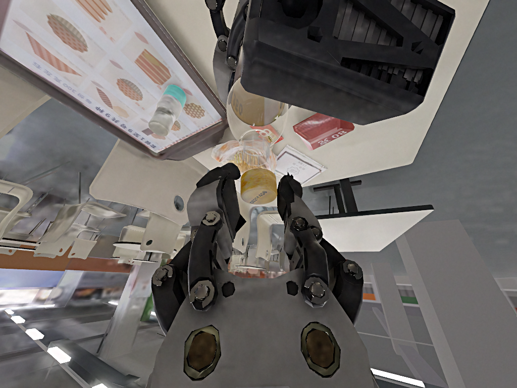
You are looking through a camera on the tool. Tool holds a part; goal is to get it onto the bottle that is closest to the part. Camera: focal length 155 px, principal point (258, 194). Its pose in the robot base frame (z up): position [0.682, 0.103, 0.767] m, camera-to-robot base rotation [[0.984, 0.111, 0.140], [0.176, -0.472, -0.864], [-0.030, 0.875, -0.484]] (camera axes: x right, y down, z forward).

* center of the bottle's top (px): (255, 157)
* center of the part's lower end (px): (258, 179)
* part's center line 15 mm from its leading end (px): (258, 195)
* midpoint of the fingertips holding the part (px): (258, 182)
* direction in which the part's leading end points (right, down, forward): [-0.03, -0.87, 0.49]
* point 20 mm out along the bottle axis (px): (254, 177)
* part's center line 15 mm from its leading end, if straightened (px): (257, 195)
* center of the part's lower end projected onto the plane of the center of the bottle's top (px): (258, 164)
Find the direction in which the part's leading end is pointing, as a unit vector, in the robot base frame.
[-0.06, -0.02, -1.00]
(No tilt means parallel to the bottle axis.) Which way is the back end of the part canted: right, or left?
It's canted right.
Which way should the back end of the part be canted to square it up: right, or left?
It should be canted left.
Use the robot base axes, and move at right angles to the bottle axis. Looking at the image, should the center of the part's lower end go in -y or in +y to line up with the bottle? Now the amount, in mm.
+y, 7 mm
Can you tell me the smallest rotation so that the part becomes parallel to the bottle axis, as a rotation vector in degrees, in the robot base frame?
[1, -3, 0]
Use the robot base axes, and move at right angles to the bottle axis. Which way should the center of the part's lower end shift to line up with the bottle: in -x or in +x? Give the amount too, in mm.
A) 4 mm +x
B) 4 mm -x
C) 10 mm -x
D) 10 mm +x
B
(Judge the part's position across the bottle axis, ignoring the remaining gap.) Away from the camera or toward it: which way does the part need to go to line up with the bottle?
toward
